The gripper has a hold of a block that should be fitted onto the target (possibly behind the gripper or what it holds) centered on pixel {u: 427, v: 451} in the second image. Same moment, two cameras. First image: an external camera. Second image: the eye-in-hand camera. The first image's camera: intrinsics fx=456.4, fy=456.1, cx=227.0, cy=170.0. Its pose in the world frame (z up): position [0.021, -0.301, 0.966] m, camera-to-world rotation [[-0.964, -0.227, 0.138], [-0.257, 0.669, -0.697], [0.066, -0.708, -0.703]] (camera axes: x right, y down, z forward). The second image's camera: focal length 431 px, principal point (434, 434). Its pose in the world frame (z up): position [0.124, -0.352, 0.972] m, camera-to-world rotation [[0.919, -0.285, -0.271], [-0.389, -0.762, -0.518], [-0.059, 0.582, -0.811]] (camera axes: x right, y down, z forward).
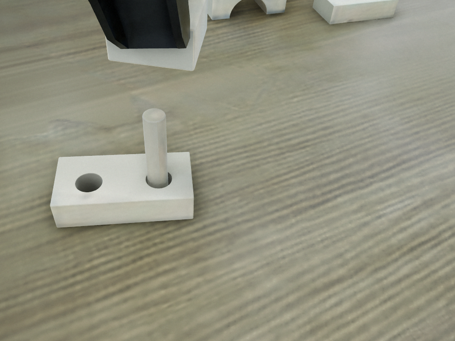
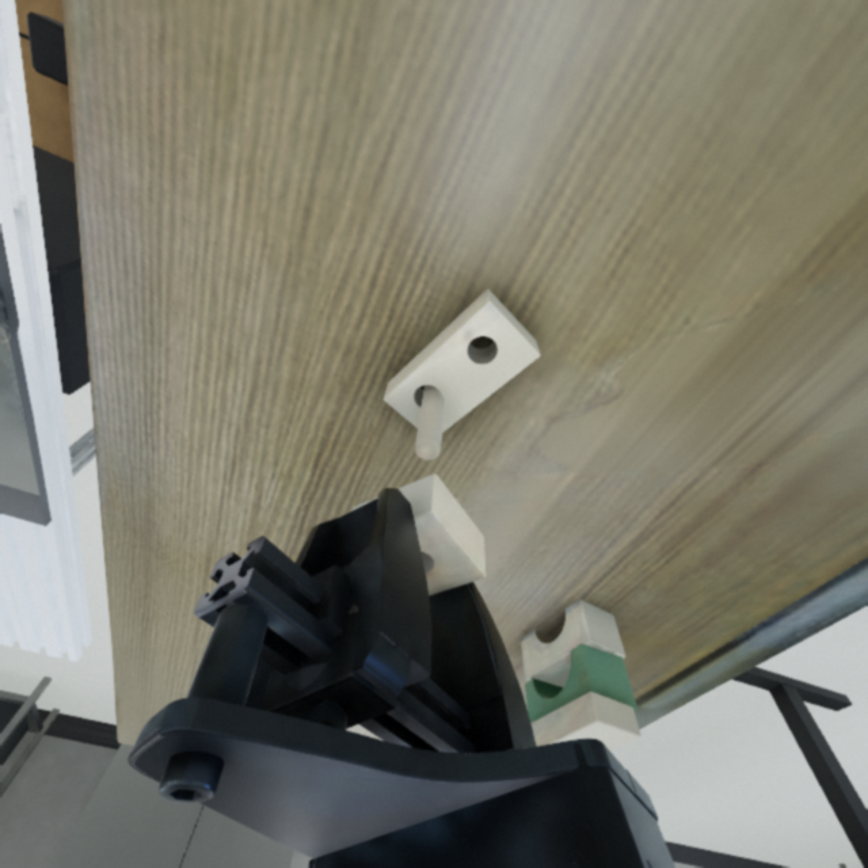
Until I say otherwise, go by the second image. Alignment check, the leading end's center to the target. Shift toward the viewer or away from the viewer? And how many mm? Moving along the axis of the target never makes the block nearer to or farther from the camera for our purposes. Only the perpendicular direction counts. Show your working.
The second image: leading end at (420, 521), target at (427, 451)
The first image: leading end at (160, 44), target at (154, 114)
Let g be the gap along the axis, d the offset away from the second image's camera, and s the offset to the right in the second image
s ≈ 0.3 mm
In the second image it looks 21.6 mm out along the axis: 0.62 g + 0.79 d = 21.6
In the first image it looks 3.6 mm across the axis (right is positive): 0.79 d - 0.61 s = 3.6
Solving: g = 28.7 mm, d = 4.8 mm
Final answer: toward, 4.8 mm
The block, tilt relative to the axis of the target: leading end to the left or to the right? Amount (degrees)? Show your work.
Leading end at (420, 521)
10 mm back along its center line: (417, 548)
If it were straight, that would be at (417, 548)
The difference has a component of 0.0 px to the right
At about 3.52 px/mm, that's 0.0 / 3.52 = 0.0 mm
Its back end leans asin(0.0 / 10) = 0° that way
Final answer: 0 deg
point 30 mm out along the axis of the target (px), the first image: (150, 46)
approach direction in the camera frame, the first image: [-0.07, 0.71, 0.70]
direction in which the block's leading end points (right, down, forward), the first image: [-0.07, 0.71, 0.70]
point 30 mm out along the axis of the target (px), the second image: (420, 513)
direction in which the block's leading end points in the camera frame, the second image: [0.06, -0.58, 0.81]
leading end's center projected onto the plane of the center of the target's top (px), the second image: (426, 461)
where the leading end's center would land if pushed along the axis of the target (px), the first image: (163, 109)
